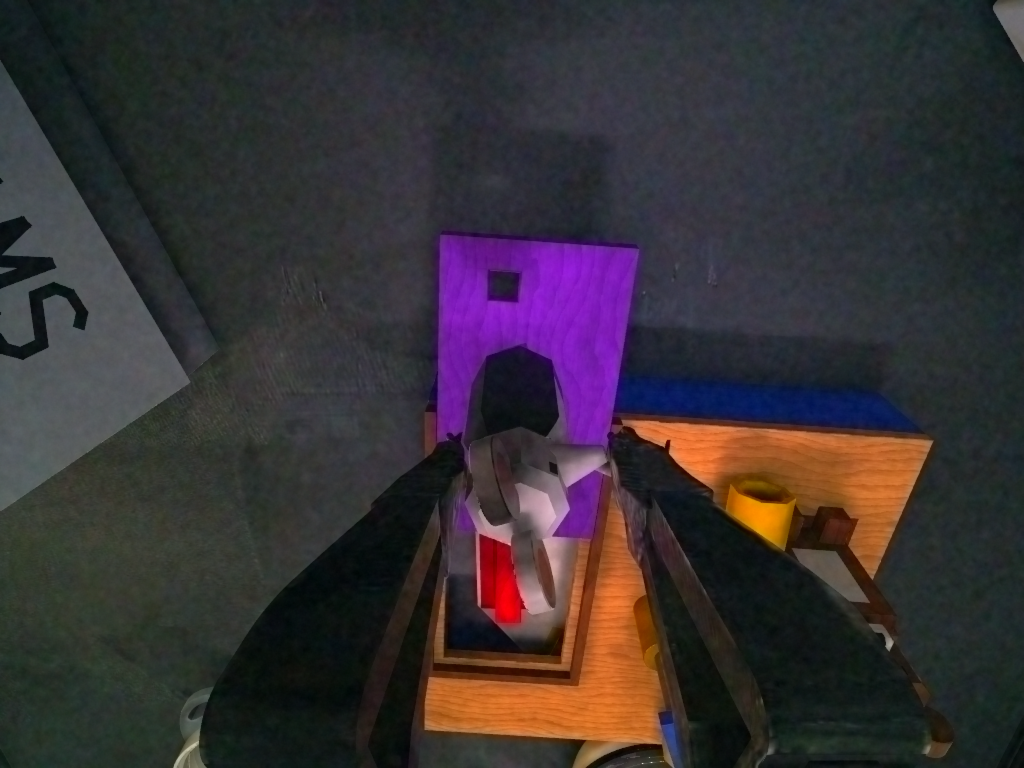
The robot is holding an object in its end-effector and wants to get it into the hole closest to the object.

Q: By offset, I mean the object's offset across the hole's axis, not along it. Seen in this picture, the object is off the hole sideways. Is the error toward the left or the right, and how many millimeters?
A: Toward the right, 6.0 mm

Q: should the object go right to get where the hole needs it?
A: no

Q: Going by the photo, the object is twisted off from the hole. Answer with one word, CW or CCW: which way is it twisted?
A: CCW

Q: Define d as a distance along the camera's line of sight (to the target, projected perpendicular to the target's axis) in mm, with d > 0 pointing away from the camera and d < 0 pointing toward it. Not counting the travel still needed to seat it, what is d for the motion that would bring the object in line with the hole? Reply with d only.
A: -15.4

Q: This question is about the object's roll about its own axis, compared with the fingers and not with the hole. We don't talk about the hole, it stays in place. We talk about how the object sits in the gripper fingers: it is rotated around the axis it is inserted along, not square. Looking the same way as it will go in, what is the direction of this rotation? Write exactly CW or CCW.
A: CCW
